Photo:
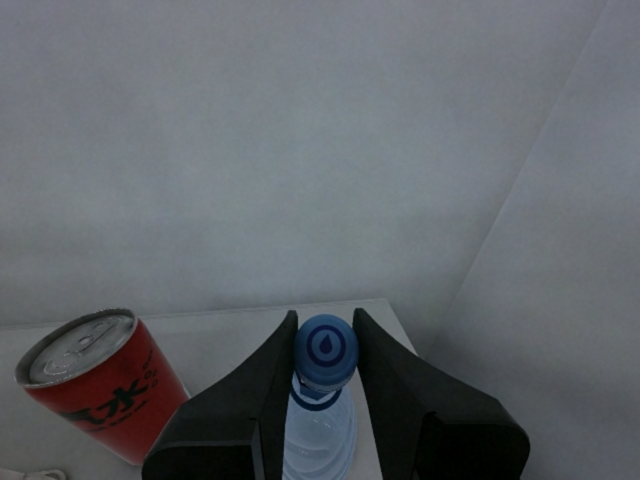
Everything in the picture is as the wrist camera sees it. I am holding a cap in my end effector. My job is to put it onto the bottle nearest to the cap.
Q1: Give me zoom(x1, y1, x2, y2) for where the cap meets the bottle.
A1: zoom(240, 310, 380, 450)
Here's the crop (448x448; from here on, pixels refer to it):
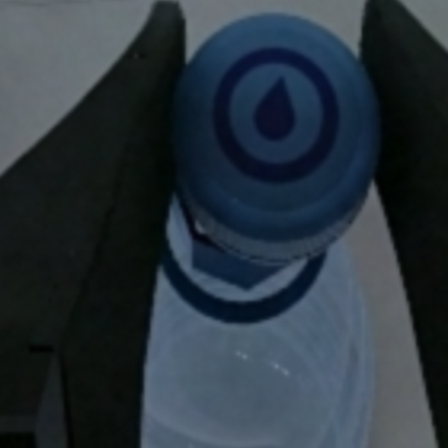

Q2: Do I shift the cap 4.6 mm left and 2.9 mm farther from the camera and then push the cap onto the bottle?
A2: Not yet. Tilt the cap's upper end 13 deg farther from the camera, pivoting on its leading end. Then make that move, and push it straight on.

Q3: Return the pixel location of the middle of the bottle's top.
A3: (243, 176)

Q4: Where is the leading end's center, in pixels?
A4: (273, 141)

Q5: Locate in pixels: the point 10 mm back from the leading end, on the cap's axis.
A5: (275, 118)

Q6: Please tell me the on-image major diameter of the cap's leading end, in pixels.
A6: 223

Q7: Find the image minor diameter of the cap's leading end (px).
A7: 197

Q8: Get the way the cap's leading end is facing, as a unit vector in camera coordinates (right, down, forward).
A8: [-0.01, 0.73, 0.68]

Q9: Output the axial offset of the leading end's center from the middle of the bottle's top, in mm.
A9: 16.2

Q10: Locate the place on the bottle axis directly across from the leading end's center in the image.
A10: (245, 121)

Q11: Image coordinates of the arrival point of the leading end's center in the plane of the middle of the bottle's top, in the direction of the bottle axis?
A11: (269, 196)
